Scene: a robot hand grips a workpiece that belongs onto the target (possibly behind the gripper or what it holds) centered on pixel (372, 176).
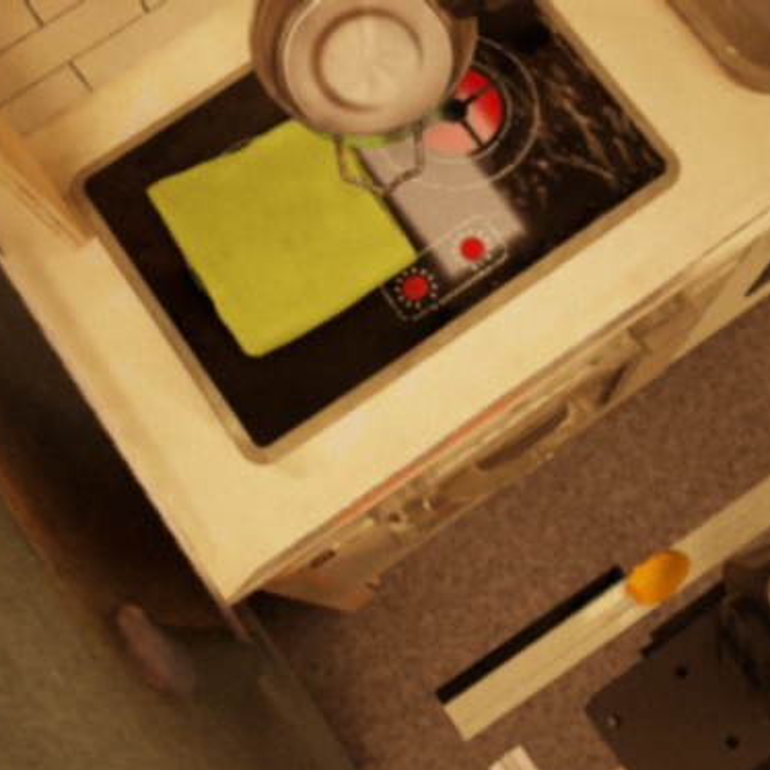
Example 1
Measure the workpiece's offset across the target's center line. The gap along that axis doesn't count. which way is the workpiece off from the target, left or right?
right

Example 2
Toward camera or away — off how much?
13.2 mm away from the camera.
